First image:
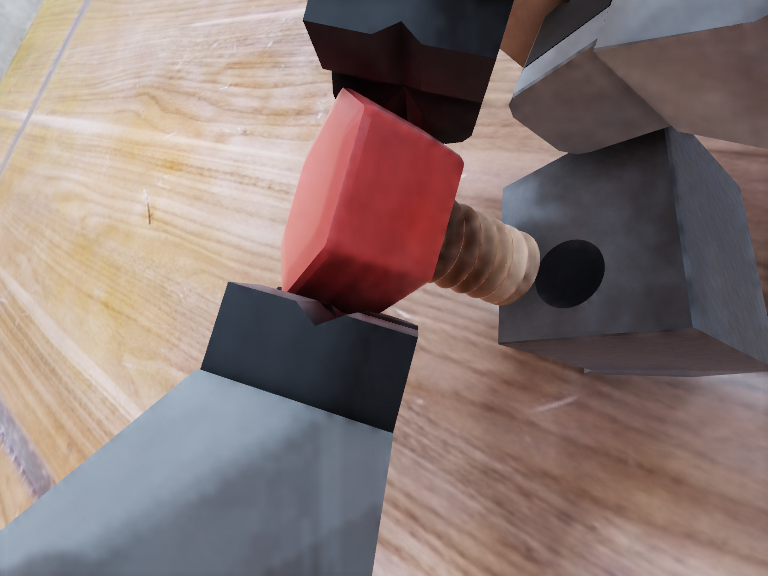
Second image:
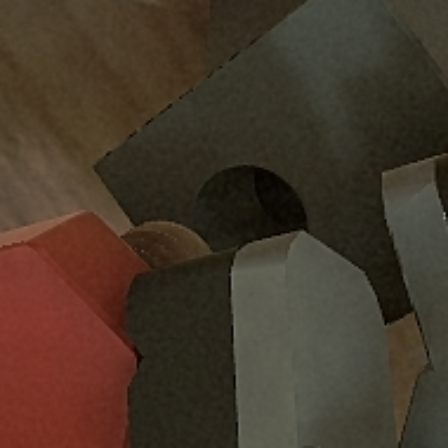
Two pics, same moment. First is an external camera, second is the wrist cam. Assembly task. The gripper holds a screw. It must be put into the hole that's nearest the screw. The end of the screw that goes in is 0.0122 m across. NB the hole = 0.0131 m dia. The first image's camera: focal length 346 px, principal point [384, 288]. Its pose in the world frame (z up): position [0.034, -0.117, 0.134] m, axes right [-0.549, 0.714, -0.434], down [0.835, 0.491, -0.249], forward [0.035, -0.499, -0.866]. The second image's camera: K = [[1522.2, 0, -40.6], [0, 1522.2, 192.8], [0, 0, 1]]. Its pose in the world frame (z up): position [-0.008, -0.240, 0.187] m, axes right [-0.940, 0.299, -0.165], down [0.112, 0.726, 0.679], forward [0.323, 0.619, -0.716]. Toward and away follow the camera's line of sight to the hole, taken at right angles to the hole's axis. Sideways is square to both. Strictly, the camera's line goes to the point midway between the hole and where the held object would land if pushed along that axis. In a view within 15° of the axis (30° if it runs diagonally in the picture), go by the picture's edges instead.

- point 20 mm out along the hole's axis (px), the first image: [490, 236]
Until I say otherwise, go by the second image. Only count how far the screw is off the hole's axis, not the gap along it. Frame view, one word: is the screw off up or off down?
down
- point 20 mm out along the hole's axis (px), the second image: [180, 274]
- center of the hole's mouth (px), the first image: [567, 273]
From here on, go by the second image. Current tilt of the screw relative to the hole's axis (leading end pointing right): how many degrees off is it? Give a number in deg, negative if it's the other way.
2
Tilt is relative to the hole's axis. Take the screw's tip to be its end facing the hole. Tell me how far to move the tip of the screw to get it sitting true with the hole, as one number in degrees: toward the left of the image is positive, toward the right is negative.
2°
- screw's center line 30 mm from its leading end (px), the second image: [28, 371]
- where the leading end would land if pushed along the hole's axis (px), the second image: [220, 238]
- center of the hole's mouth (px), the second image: [249, 223]
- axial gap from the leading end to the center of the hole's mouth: 14.8 mm
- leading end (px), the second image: [169, 276]
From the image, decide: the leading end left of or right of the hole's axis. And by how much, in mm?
left, 3.2 mm
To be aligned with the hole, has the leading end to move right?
yes
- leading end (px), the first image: [510, 269]
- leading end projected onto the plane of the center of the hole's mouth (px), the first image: [565, 293]
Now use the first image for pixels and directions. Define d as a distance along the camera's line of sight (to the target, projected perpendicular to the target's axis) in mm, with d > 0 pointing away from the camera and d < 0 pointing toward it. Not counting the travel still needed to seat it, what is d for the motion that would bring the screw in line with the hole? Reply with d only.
1.9
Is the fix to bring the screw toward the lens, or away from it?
Away from the lens, 1.9 mm.
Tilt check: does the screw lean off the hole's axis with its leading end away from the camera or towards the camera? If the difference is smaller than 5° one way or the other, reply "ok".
ok
